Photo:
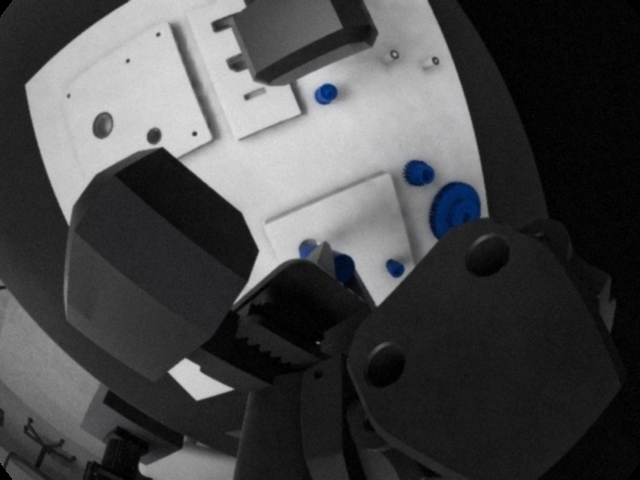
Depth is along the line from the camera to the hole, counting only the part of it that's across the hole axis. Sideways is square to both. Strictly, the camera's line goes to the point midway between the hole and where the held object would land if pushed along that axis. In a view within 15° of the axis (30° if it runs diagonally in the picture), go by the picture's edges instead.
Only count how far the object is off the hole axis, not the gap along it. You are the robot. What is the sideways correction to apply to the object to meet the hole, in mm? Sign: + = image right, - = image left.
+1 mm
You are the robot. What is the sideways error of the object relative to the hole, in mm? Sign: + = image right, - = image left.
-1 mm
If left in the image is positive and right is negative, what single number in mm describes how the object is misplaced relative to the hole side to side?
+1 mm
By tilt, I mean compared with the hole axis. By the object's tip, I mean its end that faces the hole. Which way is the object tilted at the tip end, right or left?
Left
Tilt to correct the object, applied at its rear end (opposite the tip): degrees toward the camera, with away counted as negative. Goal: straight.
-5°
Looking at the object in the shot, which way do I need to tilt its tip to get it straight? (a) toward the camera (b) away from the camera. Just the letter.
a
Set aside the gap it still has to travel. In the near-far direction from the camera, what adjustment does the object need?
Move it farther from the camera.
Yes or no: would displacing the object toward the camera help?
No
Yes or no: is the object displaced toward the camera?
Yes
